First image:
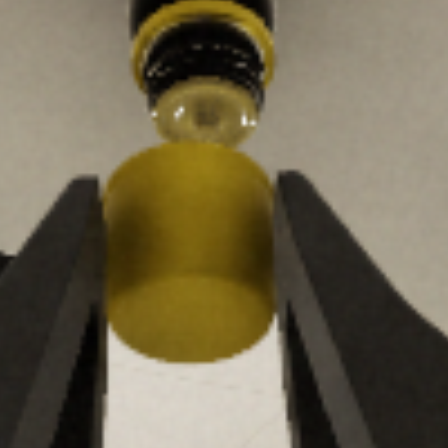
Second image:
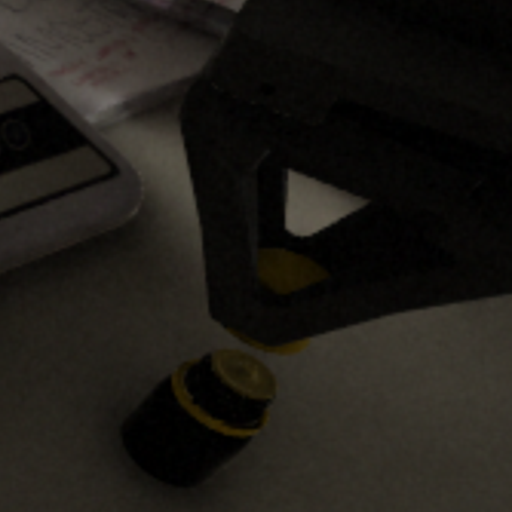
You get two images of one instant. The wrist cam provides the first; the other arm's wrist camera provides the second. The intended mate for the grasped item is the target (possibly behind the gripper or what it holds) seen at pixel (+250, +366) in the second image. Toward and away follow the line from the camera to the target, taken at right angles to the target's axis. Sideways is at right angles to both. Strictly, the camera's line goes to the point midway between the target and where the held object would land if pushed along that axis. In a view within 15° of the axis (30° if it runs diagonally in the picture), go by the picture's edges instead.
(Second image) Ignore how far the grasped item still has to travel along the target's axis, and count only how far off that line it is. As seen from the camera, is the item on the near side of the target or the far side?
near

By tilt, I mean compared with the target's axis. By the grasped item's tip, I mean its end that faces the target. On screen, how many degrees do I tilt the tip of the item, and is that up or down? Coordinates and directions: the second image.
3°, up

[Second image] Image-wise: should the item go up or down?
Down

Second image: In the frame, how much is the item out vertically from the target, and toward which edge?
6 mm, toward the top edge

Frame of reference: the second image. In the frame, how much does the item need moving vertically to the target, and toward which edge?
6 mm, toward the bottom edge
